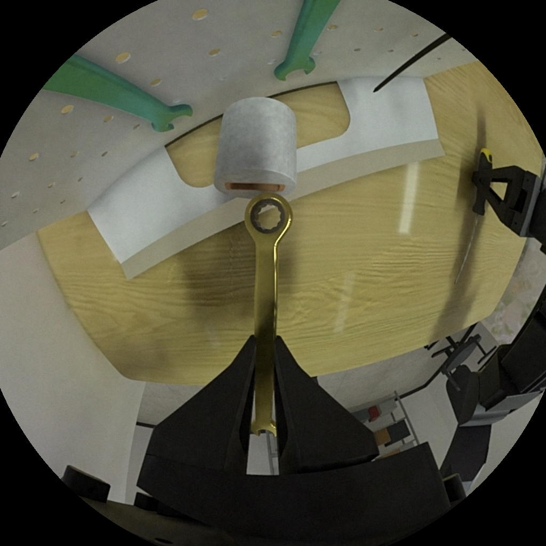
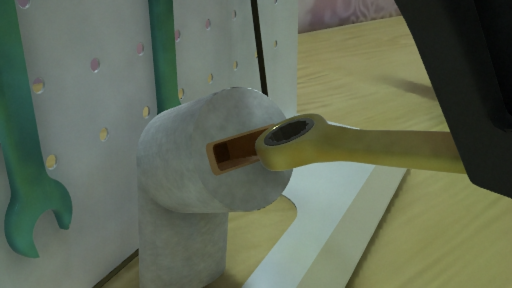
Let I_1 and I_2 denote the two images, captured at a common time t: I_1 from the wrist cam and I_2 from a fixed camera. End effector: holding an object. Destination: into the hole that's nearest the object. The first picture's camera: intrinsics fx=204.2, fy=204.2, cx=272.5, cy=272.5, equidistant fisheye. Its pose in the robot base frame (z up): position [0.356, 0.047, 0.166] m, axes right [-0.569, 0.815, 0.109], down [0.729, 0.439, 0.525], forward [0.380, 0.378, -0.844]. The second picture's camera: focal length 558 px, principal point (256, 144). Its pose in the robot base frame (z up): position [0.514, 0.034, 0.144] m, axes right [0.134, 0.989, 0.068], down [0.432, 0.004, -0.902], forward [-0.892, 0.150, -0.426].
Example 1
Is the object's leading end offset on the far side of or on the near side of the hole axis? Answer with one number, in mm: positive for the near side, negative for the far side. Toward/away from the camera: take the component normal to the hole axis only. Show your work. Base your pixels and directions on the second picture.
The second picture: leading end at (269, 139), hole at (246, 148)
The first picture: leading end at (269, 193), hole at (254, 186)
Let g be the gap along the axis, d the offset away from the second picture's camera, and s the offset downward in the second picture
s ≈ -1.3 mm
In the second picture it looks 7.3 mm out along the axis: 0.56 g + 0.83 d + 0.01 s = 7.3
In the first picture it looks 2.6 mm out along the axis: 0.93 g + 0.03 d + 0.37 s = 2.6
Solving: g = 3.1 mm, d = 6.7 mm
Final answer: -6.7
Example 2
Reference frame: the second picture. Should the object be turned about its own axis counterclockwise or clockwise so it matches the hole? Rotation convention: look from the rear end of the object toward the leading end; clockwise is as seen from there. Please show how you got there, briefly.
Across its leading end, its midline runs from (264, 129) to (273, 149)
Matched to the hole, that would run from (267, 128) to (271, 151)
So it's rolled about 17° counterclockwise
Final answer: Clockwise
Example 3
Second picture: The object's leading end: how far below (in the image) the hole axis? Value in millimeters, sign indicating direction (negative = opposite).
-1.3
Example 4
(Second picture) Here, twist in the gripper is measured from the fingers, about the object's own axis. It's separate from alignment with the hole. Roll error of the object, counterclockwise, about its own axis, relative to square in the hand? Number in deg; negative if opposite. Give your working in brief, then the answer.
Across its leading end, its midline runs from (264, 129) to (273, 149)
Square in the fingers, that would run from (266, 128) to (271, 151)
So it's rolled about 13° counterclockwise
Final answer: +13
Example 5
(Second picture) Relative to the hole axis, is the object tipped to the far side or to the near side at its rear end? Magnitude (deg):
Far side, 1°
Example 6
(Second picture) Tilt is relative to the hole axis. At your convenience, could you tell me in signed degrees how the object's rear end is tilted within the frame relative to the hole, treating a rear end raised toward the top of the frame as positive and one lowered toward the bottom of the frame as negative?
-9°
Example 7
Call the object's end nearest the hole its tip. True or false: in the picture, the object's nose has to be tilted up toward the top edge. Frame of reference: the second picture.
False
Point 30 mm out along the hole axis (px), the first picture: (252, 251)
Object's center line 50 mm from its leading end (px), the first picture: (266, 300)
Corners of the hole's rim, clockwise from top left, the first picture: (229, 182), (280, 184), (278, 191), (230, 189)
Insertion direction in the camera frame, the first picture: [0.03, -1.00, -0.04]
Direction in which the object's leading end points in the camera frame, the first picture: [0.04, -0.98, -0.20]
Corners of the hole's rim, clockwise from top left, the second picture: (211, 145), (271, 126), (278, 151), (219, 172)
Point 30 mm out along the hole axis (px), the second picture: (310, 136)
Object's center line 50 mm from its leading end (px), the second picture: (403, 148)
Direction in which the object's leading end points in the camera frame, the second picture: [-0.60, -0.05, 0.80]
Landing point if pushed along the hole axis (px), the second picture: (263, 140)
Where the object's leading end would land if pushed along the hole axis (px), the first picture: (269, 187)
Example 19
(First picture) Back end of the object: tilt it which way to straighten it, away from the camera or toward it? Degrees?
Toward the camera, 9°
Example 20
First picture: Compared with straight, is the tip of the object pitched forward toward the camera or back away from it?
The tip is pitched forward toward the camera.
